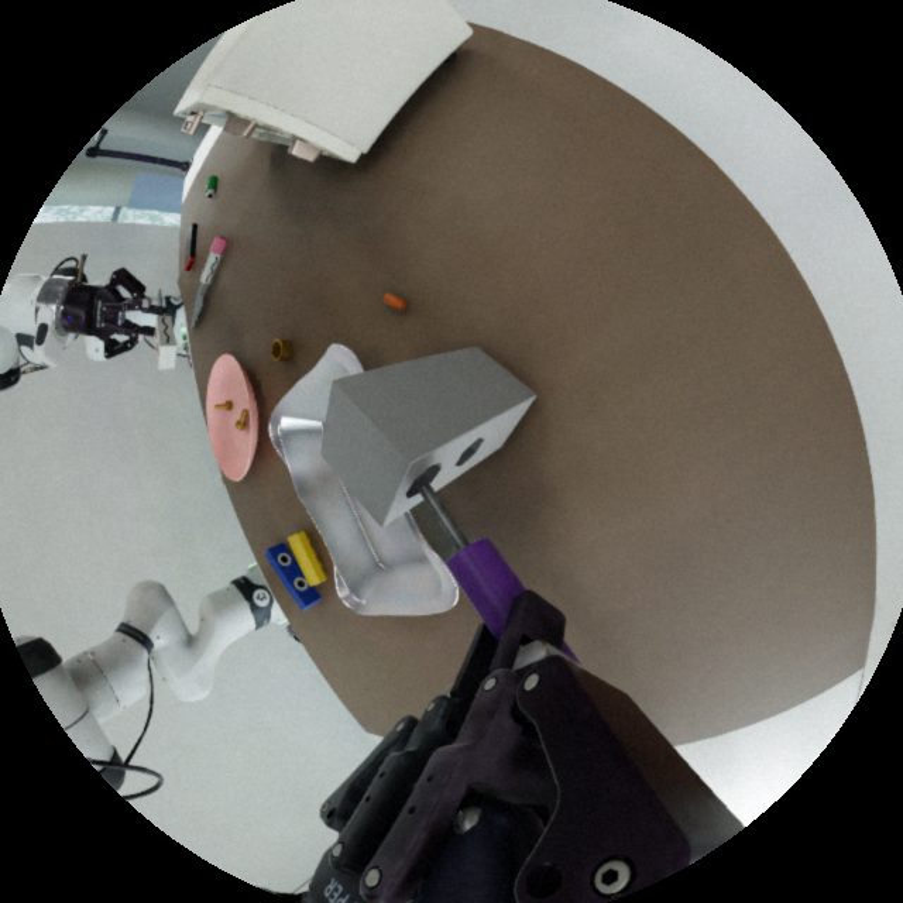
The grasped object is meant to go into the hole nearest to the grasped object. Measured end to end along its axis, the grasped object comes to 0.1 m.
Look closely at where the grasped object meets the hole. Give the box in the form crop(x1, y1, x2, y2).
crop(380, 410, 610, 640)
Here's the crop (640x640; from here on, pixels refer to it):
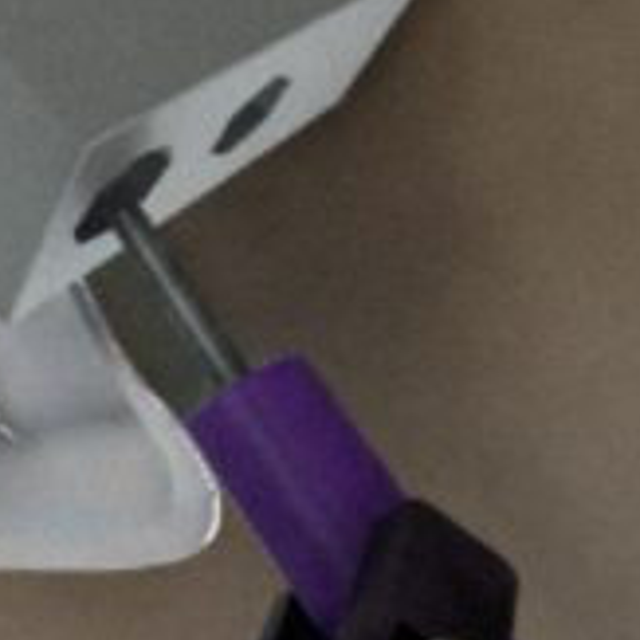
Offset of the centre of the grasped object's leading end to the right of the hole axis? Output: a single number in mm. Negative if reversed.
-2.0
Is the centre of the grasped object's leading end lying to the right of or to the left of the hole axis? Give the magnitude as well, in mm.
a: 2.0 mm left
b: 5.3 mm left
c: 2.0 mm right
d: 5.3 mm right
a
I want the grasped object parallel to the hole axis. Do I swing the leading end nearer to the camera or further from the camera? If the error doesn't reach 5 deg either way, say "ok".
nearer
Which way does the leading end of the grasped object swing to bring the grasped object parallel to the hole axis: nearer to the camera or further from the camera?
nearer
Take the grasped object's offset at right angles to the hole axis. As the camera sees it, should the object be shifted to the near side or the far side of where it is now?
the far side
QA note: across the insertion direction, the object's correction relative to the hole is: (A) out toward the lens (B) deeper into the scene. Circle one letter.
B
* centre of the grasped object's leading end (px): (123, 212)
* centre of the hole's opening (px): (123, 195)
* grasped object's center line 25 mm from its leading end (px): (205, 336)
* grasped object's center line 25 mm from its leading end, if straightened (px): (232, 323)
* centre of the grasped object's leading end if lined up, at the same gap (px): (140, 212)
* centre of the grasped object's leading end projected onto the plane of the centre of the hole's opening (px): (106, 195)
